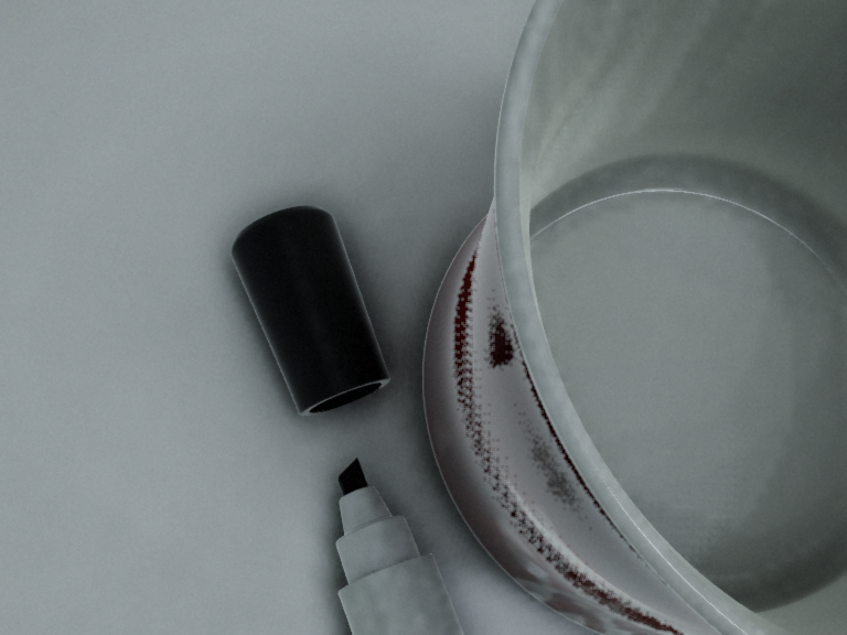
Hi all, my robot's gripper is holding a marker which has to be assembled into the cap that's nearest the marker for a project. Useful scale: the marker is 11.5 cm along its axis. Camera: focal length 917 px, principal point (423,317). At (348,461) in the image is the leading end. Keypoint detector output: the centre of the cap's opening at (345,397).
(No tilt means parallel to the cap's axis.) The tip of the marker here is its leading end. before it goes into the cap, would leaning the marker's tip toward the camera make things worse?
no

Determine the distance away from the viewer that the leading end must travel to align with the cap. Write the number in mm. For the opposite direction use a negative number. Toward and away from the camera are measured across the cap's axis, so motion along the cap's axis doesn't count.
-1.7
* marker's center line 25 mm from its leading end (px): (400,604)
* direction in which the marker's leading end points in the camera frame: [-0.37, -0.87, 0.33]
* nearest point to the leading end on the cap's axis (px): (366,454)
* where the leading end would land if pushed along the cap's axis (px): (327,405)
